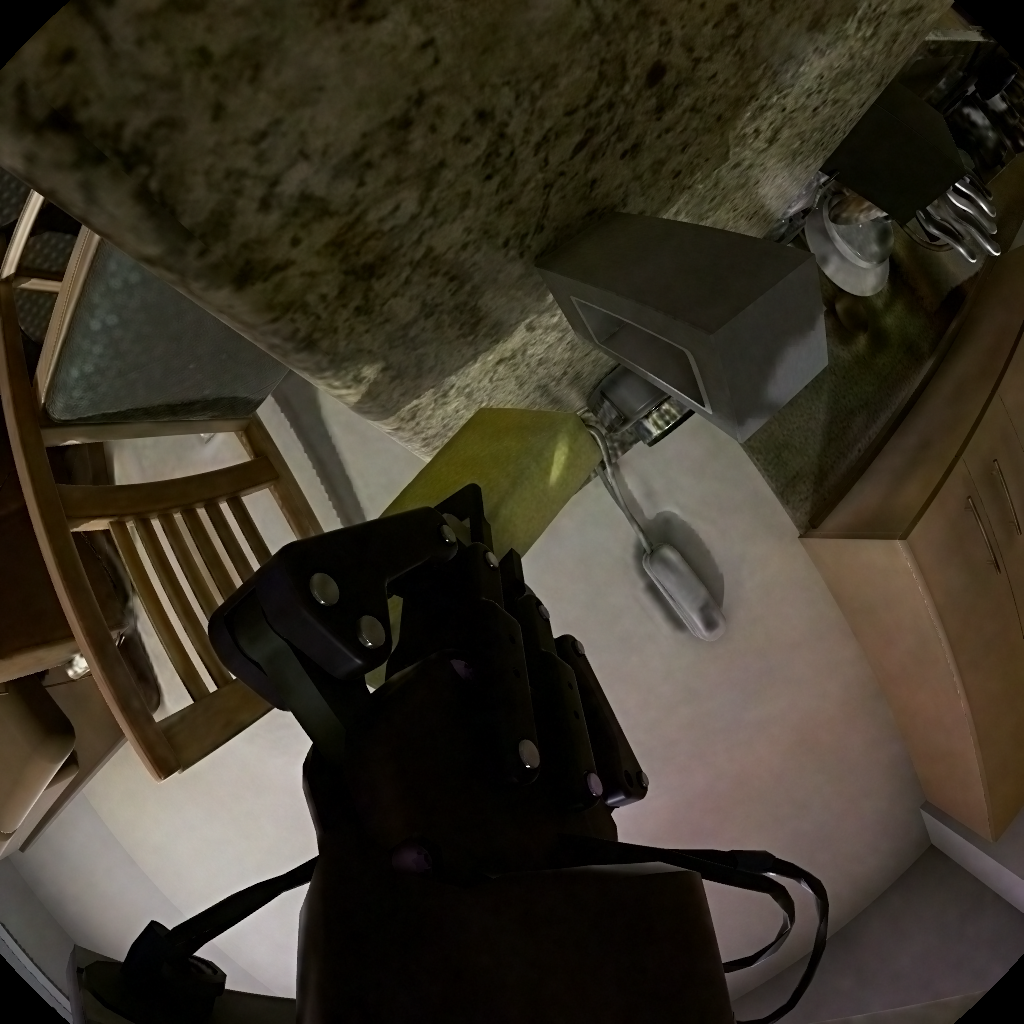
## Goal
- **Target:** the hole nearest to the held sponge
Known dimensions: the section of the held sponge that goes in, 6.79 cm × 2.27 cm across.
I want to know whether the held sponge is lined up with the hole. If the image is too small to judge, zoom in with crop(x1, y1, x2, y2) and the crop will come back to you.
crop(470, 150, 850, 530)
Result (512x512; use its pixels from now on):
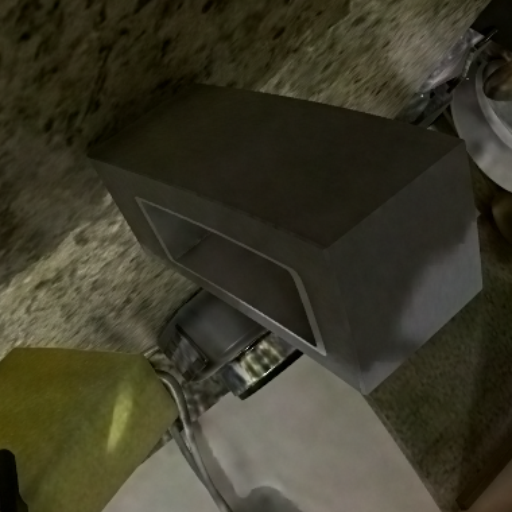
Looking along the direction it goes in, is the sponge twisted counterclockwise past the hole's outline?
Yes.
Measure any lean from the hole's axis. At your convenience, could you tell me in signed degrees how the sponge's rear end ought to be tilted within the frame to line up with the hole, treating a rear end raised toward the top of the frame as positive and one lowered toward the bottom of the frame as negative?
+8°
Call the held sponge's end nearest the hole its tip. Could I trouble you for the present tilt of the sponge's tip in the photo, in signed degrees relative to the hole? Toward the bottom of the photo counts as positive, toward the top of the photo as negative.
-8°
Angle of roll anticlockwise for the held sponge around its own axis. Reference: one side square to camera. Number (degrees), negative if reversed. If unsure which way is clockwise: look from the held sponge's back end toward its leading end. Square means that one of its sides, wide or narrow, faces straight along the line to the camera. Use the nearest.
-29
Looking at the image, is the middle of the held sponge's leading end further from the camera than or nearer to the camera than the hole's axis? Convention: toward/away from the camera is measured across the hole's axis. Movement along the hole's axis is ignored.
Further
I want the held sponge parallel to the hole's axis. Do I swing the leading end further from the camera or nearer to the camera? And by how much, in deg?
21 degrees nearer
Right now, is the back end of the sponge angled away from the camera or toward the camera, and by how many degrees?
Toward the camera, 21 degrees
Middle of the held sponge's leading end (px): (90, 372)
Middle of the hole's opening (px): (221, 263)
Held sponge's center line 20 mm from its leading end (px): (49, 417)
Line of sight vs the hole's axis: 71 degrees
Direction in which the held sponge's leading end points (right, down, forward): [0.63, -0.74, 0.25]
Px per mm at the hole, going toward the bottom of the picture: 3.6
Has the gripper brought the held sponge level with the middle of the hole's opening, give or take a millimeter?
No
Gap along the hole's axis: 46.6 mm
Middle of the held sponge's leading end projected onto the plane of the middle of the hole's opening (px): (204, 282)
